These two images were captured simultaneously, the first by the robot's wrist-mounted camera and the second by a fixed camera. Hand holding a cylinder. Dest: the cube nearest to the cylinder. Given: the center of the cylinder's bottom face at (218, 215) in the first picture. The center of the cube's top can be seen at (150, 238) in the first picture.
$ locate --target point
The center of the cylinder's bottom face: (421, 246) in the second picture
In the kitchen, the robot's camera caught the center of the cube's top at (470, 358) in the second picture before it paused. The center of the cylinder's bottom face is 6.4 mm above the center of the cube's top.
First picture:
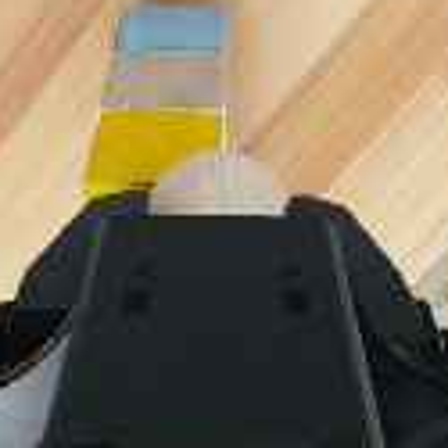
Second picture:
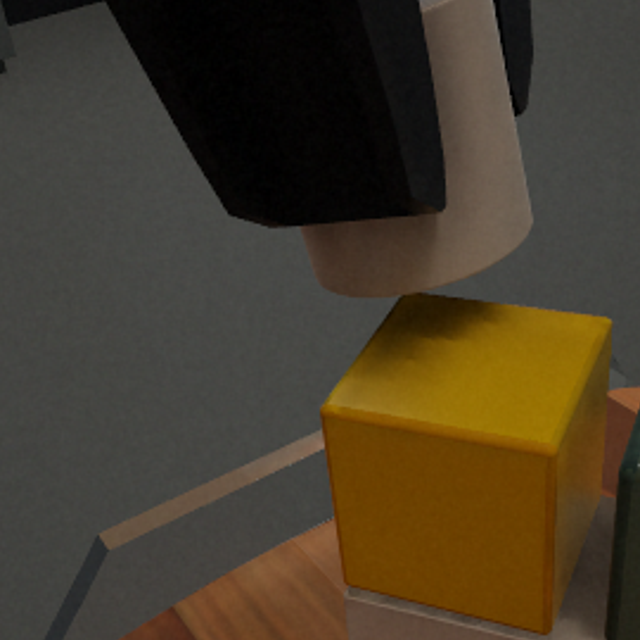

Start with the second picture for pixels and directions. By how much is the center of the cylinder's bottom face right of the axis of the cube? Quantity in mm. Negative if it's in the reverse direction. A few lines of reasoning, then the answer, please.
Leading end at (421, 246), cube at (470, 358)
Gap along the axis ≈ 6.4 mm
Pushed straight on, it lands at (424, 290)
Its miss has a component of 43.1 px left
Scale that way ≈ 8.0 px/mm
Offset = 43.1 / 8.0 = 5.4 mm
So: -5.4

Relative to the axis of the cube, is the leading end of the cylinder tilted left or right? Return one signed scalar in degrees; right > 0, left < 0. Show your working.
Leading end at (421, 246)
10 mm back along its center line: (403, 172)
If it were straight, that would be at (417, 172)
The difference has a component of 14.1 px left
At about 8.13 px/mm, that's 14.1 / 8.13 = 1.7 mm
Its rear end leans asin(1.7 / 10) = 10° that way, so its leading end points right
So: 10

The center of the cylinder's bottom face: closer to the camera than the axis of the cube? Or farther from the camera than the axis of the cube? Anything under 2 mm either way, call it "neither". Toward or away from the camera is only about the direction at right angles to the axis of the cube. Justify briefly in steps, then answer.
The second picture: leading end at (421, 246), cube at (470, 358)
The first picture: leading end at (218, 215), cube at (150, 238)
Let g be the gap along the axis, d the offset away from the second picture's camera, and s the offset to the right in the second picture
s ≈ -5.4 mm
In the second picture it looks 14.6 mm out along the axis: 0.84 g + 0.54 d + 0.01 s = 14.6
In the first picture it looks 12.8 mm across the axis (right is positive): 0.89 d + 0.45 s = 12.8
Solving: g = 6.4 mm, d = 17.1 mm
So: Farther

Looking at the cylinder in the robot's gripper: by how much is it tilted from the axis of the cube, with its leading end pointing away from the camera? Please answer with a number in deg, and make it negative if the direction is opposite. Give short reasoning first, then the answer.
If it were straight, the cylinder would be seen about 63° from end-on
It's seen about 68° from end-on
Its rear end leans 68 - 63 = 5° farther from the camera, so its leading end points closer to the camera
So: -5
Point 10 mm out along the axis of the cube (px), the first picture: (146, 269)
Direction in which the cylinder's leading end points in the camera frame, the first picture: [-0.05, -0.25, 0.97]
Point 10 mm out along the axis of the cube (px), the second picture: (468, 283)
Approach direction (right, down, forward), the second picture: [0.12, 0.79, 0.61]
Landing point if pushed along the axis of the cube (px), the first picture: (219, 196)
